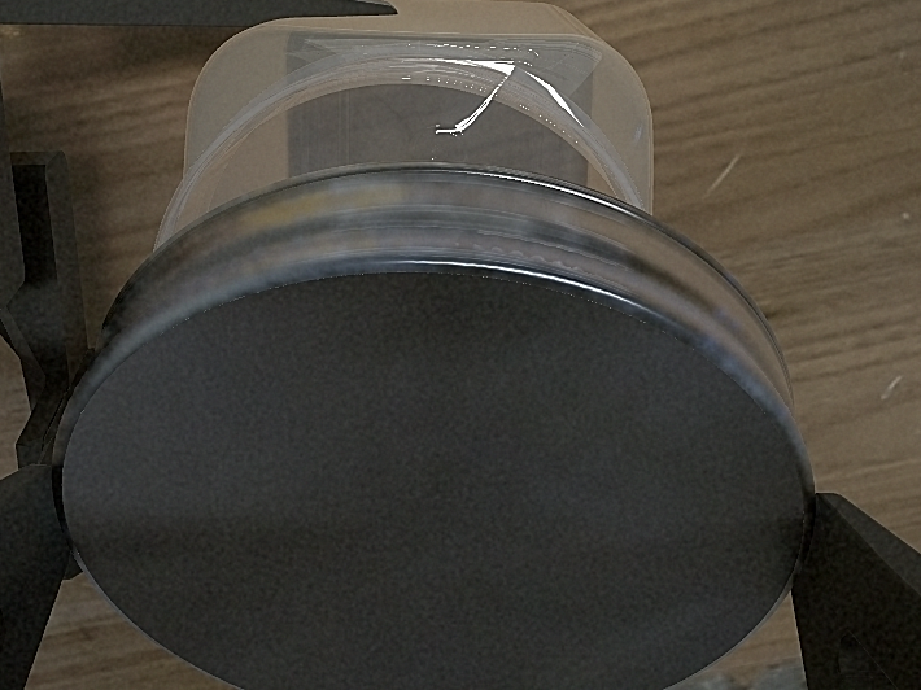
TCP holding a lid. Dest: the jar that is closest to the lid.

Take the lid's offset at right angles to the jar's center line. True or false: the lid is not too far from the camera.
False

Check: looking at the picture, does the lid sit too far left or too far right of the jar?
Too far right

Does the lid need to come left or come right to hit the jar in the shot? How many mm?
Left, 7 mm

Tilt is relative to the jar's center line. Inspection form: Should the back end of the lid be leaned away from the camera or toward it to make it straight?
The back end should be leaned 20° toward the camera.

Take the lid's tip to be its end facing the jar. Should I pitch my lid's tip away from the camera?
Yes.
